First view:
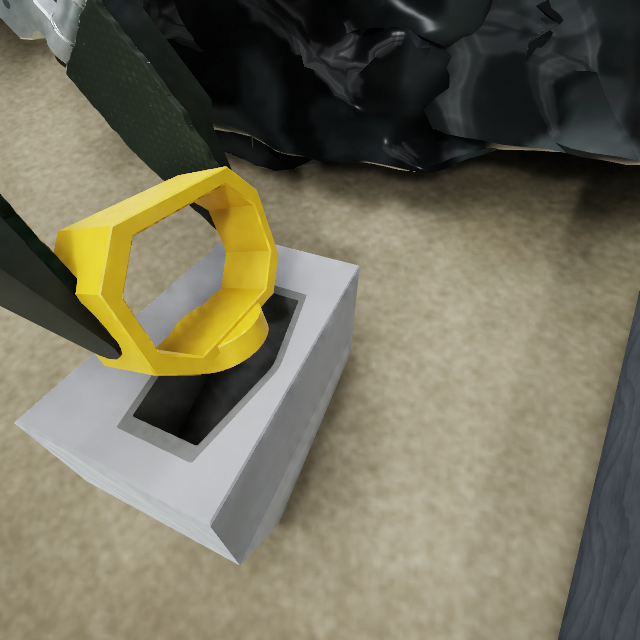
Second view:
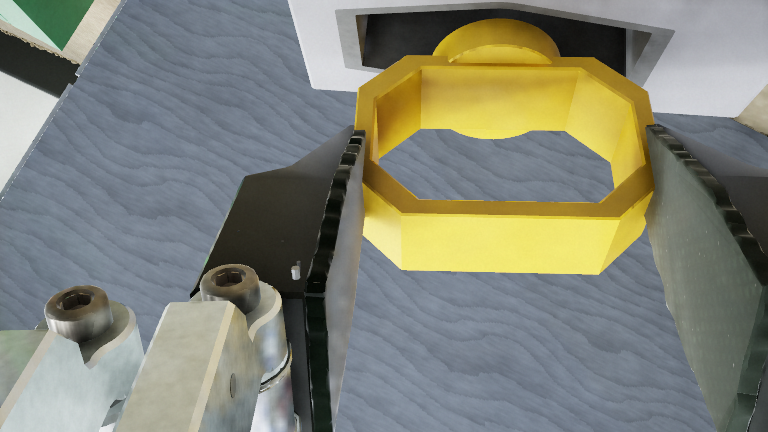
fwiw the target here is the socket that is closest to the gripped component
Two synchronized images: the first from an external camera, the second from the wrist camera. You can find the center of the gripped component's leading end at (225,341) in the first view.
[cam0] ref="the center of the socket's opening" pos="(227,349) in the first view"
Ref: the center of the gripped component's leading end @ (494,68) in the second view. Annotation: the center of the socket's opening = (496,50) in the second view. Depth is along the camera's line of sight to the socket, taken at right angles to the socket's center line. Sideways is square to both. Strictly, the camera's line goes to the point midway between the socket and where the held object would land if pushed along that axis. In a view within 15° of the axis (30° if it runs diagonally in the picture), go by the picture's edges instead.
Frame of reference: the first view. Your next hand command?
Swing the gripped component's rear end 9° right and 15° toward the camera, pivoting on its leading end. Then slide it straight in.
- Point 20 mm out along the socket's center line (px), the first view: (212,294)
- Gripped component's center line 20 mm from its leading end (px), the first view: (192,276)
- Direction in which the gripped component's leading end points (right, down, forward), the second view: [0.04, -0.82, 0.57]
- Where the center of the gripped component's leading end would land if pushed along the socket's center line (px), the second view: (495,51)
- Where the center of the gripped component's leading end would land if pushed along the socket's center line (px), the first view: (227,350)

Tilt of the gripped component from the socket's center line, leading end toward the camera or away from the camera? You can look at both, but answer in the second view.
Away

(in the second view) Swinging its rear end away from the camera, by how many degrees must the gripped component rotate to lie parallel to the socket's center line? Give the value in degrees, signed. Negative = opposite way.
17
